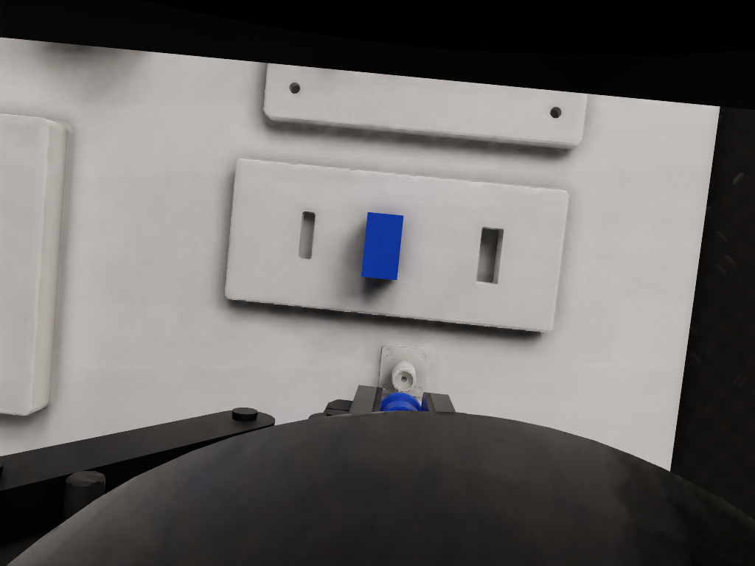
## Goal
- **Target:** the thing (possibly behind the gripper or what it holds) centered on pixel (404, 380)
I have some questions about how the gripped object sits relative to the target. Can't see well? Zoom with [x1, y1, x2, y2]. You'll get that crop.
[350, 350, 480, 480]
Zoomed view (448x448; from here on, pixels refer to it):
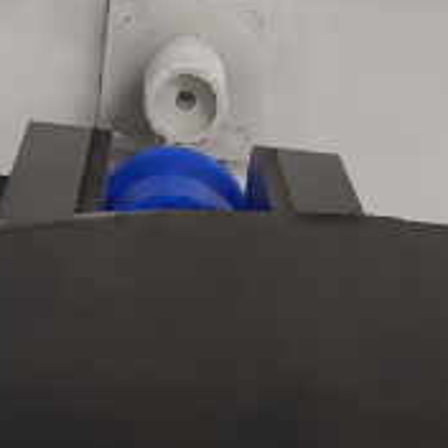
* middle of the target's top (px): (185, 105)
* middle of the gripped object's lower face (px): (169, 225)
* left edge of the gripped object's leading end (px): (88, 224)
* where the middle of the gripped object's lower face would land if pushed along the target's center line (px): (170, 133)
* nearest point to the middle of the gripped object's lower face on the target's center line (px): (187, 192)

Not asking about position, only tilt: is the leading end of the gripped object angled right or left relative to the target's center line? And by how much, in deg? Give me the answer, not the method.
left, 0.3°

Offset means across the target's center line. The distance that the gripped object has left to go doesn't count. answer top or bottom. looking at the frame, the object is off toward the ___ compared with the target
bottom
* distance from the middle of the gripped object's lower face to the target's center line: 3.2 mm
